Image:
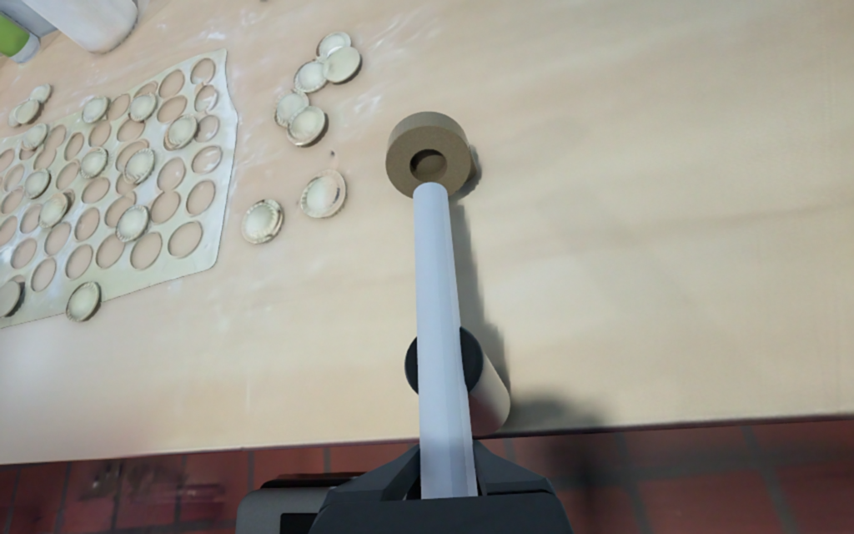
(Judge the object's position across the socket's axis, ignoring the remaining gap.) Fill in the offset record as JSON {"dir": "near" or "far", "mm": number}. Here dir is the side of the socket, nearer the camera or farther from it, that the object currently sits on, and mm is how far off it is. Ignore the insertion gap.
{"dir": "far", "mm": 2.8}
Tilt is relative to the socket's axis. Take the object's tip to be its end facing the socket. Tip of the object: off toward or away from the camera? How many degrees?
Toward, 9°
